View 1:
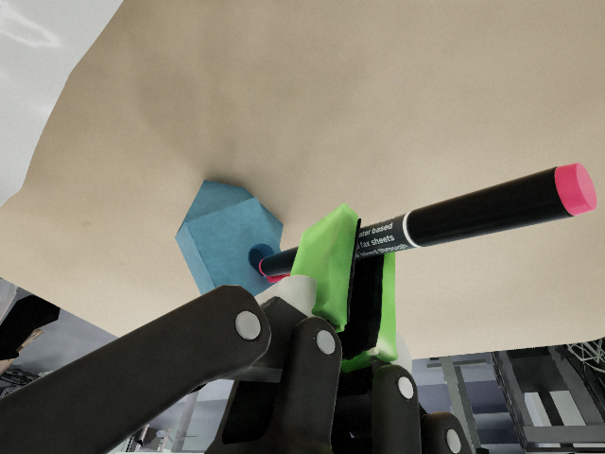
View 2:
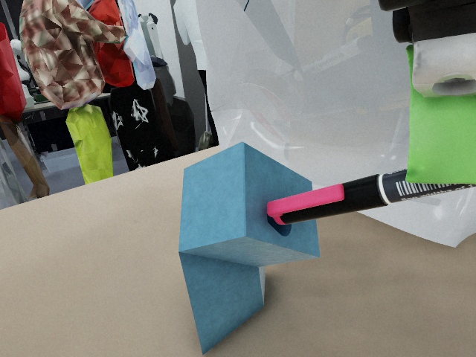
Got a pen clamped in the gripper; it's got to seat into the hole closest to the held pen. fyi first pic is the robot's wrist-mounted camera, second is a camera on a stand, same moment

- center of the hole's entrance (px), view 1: [263, 259]
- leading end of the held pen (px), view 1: [268, 269]
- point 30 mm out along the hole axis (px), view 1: [287, 251]
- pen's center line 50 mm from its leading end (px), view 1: [322, 257]
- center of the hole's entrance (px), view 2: [279, 218]
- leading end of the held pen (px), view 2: [276, 212]
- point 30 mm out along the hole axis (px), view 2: [343, 201]
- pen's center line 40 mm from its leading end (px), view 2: [368, 191]
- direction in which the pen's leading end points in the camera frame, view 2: [-0.73, 0.25, 0.64]
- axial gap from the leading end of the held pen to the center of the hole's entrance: 2.3 mm
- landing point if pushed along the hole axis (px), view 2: [271, 213]
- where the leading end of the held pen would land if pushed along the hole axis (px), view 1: [266, 270]
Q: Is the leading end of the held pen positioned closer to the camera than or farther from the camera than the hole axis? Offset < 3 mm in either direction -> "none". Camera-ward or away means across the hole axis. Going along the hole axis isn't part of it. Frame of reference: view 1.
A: none
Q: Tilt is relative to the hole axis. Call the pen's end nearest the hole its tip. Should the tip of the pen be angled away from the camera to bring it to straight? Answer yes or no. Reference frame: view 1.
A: yes
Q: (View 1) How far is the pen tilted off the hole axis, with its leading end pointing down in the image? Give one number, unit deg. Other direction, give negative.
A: -1
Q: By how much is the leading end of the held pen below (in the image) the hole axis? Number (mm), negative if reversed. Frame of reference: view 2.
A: -2.8
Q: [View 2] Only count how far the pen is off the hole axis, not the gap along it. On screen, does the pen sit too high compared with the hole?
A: Yes
